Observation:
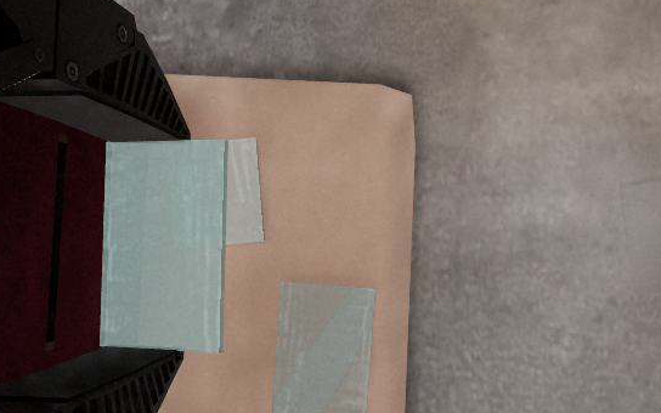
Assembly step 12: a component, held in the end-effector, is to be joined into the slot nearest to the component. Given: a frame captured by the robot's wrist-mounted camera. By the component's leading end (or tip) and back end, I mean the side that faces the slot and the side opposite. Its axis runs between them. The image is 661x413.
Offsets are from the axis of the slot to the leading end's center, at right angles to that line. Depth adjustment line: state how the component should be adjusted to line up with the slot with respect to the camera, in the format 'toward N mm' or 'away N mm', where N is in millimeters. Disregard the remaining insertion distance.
away 5.6 mm

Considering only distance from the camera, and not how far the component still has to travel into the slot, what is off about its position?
It is too close to the camera

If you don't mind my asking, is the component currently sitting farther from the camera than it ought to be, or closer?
closer

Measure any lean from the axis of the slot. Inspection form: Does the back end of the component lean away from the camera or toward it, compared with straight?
The back end leans 6° toward the camera.

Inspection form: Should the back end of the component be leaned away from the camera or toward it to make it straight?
The back end should be leaned 6° away from the camera.

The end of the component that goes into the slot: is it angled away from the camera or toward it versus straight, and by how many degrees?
Away from the camera, 6°
